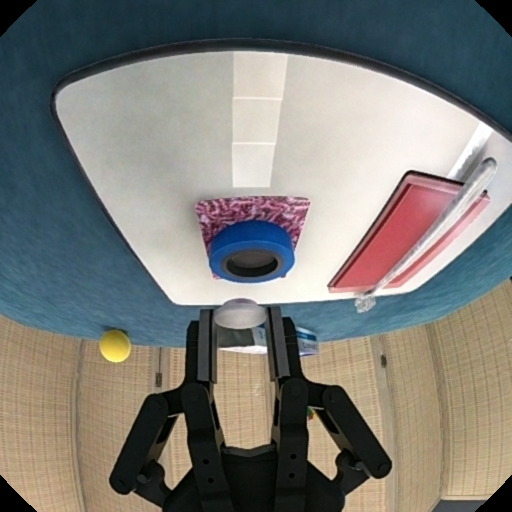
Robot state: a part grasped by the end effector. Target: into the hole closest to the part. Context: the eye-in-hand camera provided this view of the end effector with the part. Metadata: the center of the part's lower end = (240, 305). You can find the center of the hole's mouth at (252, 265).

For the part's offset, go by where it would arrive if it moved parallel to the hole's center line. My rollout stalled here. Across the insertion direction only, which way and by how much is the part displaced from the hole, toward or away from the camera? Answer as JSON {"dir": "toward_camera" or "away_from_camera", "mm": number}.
{"dir": "away_from_camera", "mm": 3.8}
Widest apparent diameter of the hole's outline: 52 px
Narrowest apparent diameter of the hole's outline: 25 px
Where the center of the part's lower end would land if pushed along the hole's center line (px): (239, 269)
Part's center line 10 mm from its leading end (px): (240, 322)
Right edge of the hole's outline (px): (277, 265)

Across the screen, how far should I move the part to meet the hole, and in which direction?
7.7 mm to the right

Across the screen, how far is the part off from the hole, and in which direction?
7.7 mm to the left

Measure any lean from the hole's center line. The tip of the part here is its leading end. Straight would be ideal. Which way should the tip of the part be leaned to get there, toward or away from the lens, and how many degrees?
Toward the lens, 6°
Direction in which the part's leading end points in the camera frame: [-0.07, -0.80, 0.60]
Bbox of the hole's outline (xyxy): [226, 252, 278, 277]
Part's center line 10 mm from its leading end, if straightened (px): (240, 323)
